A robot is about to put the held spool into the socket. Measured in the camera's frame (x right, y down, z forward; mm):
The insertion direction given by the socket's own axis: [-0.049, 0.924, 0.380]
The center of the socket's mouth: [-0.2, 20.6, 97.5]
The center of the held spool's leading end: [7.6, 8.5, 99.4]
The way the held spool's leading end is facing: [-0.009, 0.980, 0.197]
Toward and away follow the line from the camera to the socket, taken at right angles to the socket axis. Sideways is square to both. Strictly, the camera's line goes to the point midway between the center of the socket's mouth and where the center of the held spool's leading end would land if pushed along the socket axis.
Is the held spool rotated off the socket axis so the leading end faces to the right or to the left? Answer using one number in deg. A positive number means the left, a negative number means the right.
-3.0
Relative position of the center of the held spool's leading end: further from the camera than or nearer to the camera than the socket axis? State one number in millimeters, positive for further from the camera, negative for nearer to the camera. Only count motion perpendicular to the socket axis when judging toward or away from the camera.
6.9
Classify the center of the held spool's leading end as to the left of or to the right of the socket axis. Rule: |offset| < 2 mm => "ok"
right
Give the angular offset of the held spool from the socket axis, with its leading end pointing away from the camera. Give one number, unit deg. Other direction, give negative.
-10.8
